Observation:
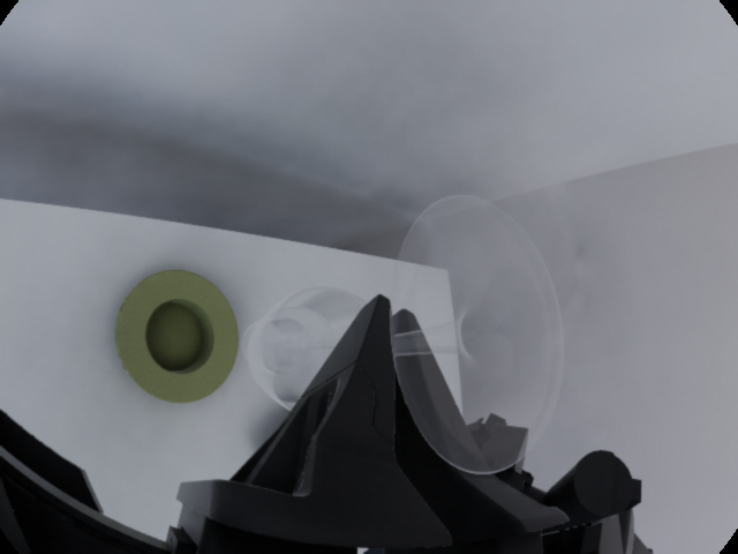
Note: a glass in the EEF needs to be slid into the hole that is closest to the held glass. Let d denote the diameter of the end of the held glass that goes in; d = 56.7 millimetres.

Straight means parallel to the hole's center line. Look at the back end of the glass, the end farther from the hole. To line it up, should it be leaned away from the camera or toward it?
Away
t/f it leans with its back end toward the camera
true
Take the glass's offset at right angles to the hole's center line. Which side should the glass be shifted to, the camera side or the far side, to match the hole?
The camera side, 31.0 mm.
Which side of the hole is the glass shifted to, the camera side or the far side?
The far side, 31.0 mm.
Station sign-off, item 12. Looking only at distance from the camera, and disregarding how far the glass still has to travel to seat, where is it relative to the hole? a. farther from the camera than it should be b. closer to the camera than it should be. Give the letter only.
a
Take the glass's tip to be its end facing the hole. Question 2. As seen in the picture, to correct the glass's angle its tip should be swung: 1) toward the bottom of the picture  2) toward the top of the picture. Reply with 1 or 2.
2
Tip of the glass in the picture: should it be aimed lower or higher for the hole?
higher
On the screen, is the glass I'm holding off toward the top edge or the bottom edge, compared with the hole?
bottom
